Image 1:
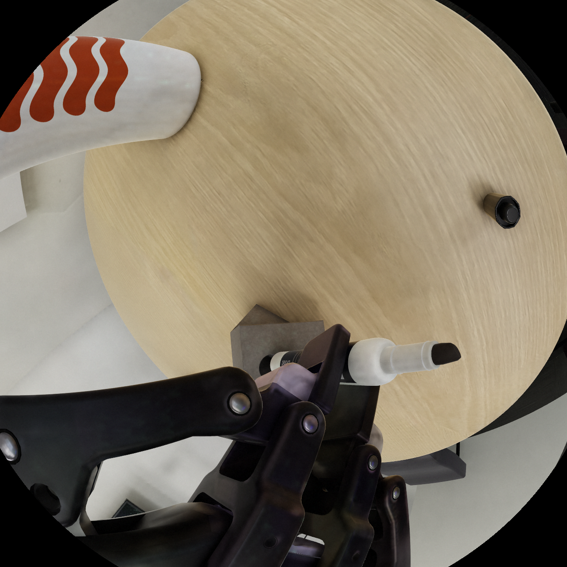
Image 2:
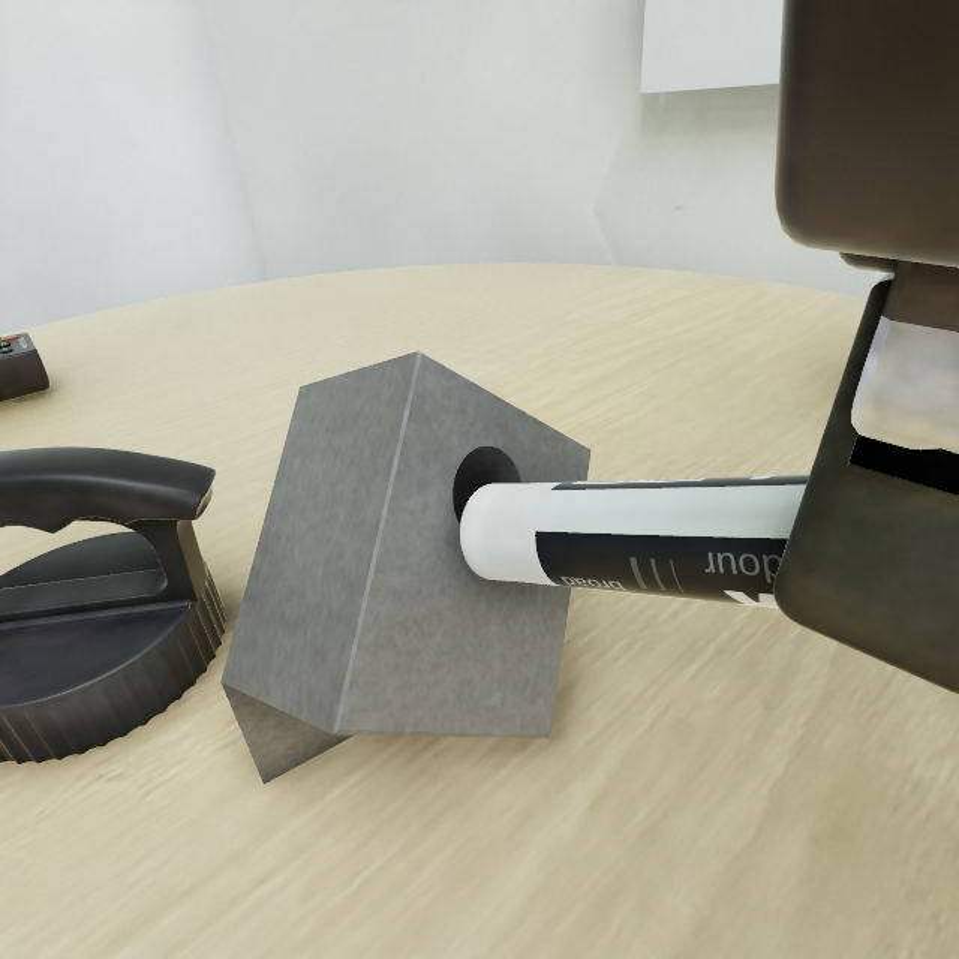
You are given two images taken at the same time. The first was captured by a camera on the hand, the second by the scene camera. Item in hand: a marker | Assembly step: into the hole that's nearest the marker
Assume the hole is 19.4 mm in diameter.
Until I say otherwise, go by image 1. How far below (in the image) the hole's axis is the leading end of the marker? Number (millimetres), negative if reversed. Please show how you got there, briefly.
Leading end at x=282, y=365, hole at x=273, y=368
Gap along the axis ≈ 1.1 mm
Pushed straight in, it lands at x=282, y=365
Its miss has a component of 3.7 px up in the image
Scale that way ≈ 1.46 px/mm
Offset = 3.7 / 1.46 = 2.5 mm
Answer: -2.5

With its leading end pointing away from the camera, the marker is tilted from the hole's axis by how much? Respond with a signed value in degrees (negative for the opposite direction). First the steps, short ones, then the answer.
If it were straight, the marker would be seen about 21° from end-on
It's seen about 22° from end-on
Its back end leans 22 - 21 = 1° away from the camera, so its leading end points towards the camera
Answer: -1

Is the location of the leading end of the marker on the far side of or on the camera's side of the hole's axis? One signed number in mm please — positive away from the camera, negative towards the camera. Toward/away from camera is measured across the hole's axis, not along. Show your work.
Image 1: leading end at x=282, y=365, hole at x=273, y=368
Image 2: leading end at x=493, y=531, hole at x=489, y=496
Let g be the gap along the axis, d the offset away from image 1's camera, and s the offset downward in image 1
s ≈ -2.5 mm
In image 1 it looks 6.3 mm out along the axis: 0.32 g + 0.95 d + 0.02 s = 6.3
In image 2 it looks 0.4 mm out along the axis: 0.72 g - 0.31 d - 0.62 s = 0.4
Solving: g = 1.1 mm, d = 6.3 mm
Answer: 6.3
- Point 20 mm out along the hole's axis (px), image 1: x=284, y=369
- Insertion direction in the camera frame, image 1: [-0.36, 0.32, 0.87]
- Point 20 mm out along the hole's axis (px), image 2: x=574, y=493
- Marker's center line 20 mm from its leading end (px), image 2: x=579, y=534
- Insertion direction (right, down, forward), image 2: [-0.70, 0.04, 0.71]
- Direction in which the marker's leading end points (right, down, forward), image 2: [-0.70, 0.04, 0.71]
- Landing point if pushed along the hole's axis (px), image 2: x=489, y=531

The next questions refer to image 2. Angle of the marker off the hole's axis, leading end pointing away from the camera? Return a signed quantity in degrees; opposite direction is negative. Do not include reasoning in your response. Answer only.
0

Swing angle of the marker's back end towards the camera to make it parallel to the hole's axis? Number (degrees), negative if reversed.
0
